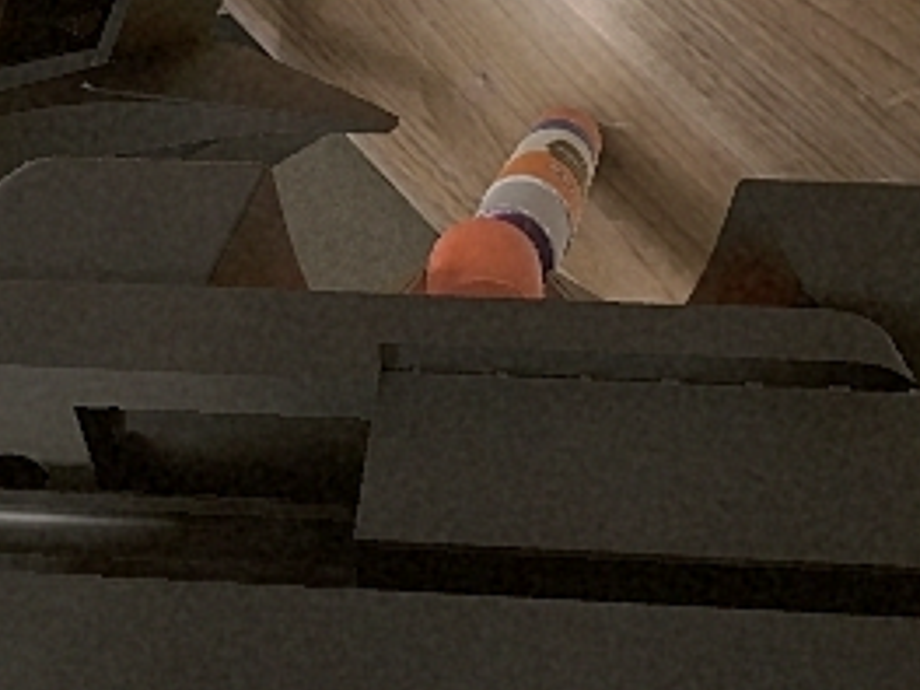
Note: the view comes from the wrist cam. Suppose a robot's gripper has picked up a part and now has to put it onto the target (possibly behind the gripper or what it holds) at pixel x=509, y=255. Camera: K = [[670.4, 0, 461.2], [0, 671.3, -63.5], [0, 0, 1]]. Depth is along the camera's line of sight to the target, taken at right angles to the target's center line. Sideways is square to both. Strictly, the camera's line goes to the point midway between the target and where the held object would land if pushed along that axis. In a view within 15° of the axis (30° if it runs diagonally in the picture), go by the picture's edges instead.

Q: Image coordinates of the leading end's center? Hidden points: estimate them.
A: (484, 271)
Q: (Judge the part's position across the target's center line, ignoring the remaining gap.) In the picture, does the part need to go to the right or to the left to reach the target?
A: It needs to go to the right.
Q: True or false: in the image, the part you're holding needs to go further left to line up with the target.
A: False
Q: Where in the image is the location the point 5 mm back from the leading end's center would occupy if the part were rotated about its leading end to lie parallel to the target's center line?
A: (478, 281)
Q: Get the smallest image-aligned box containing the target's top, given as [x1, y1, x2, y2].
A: [462, 206, 557, 304]
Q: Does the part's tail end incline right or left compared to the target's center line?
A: right
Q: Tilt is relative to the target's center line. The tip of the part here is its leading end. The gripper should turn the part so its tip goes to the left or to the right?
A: So the tip goes to the right.
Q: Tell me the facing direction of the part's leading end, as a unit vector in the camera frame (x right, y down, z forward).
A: [0.03, -0.09, 1.00]
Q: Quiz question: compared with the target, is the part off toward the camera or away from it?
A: Away from it
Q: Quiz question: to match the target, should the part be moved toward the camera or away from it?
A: Toward it
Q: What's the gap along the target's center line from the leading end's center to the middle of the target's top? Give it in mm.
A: 9.0 mm
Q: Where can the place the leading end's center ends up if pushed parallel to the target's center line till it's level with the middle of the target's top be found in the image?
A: (493, 253)
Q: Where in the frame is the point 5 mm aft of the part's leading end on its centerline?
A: (484, 283)
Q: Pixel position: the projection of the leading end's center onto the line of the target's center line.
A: (500, 272)
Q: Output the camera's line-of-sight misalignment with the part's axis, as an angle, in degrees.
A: 31 deg
